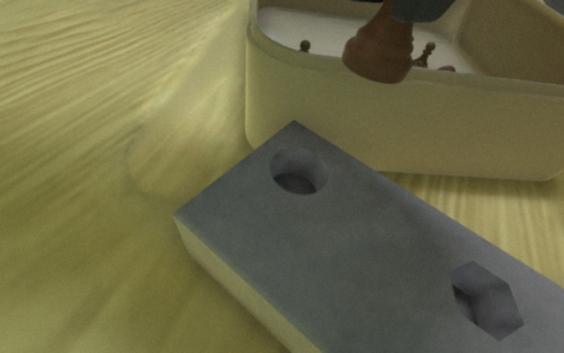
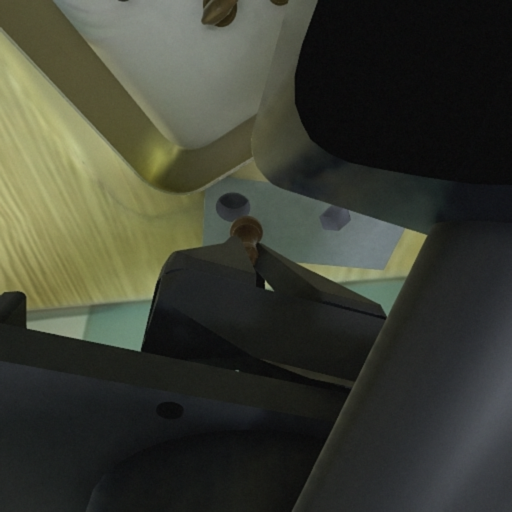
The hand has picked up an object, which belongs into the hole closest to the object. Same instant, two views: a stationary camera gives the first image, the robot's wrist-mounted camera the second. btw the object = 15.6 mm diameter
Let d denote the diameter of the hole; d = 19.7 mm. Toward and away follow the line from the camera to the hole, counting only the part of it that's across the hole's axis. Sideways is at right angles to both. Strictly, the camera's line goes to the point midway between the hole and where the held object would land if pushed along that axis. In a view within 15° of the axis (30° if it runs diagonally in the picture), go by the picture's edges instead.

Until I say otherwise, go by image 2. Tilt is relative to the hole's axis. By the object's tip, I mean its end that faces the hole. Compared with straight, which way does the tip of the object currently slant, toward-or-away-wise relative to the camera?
Away from the camera
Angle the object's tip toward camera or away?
toward
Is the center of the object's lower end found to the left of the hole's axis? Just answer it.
No
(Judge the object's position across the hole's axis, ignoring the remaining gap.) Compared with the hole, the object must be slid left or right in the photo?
Left
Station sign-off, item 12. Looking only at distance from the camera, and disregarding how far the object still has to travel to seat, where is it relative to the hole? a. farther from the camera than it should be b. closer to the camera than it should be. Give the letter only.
b
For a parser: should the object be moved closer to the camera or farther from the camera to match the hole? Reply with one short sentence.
It should be moved farther from the camera.
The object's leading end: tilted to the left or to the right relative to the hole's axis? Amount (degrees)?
Right, 1 degree
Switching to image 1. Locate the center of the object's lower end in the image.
[372, 68]
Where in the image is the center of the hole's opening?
[299, 169]
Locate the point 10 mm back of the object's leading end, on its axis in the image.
[393, 21]
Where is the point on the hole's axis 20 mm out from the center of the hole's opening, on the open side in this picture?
[313, 122]
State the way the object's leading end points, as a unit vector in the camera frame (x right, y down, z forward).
[-0.19, 0.68, 0.70]
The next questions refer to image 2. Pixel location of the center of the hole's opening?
[233, 207]
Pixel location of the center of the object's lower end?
[246, 229]
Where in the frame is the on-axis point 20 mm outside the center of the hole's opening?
[232, 228]
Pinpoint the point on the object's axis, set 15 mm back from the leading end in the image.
[246, 246]
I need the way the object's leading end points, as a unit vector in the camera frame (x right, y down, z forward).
[-0.02, -0.53, 0.84]
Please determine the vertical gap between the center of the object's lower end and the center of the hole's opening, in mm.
34.6 mm
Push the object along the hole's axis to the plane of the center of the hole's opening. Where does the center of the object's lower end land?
[245, 193]
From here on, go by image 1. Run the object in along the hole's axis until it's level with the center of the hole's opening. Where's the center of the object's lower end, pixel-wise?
[330, 162]
